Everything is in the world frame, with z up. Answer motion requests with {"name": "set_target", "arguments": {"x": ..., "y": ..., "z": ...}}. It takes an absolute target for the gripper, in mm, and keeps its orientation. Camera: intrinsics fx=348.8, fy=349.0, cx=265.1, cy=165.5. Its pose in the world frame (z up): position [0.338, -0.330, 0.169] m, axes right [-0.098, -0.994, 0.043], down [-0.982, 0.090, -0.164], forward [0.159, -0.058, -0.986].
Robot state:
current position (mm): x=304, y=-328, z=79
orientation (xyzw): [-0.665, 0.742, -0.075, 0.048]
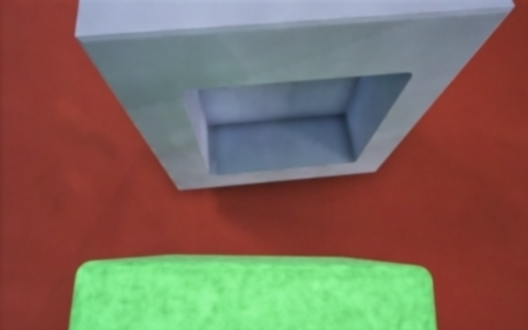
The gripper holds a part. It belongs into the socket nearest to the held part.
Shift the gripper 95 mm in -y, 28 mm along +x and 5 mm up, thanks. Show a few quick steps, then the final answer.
Now at x=304, y=-328, z=79
Move by x=28, y=-95, z=5
x: 304 + 28 = 332
y: -328 - 95 = -423
z: 79 + 5 = 84
Final answer: {"name": "set_target", "arguments": {"x": 332, "y": -423, "z": 84}}

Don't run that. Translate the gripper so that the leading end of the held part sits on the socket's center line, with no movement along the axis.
{"name": "set_target", "arguments": {"x": 301, "y": -342, "z": 64}}
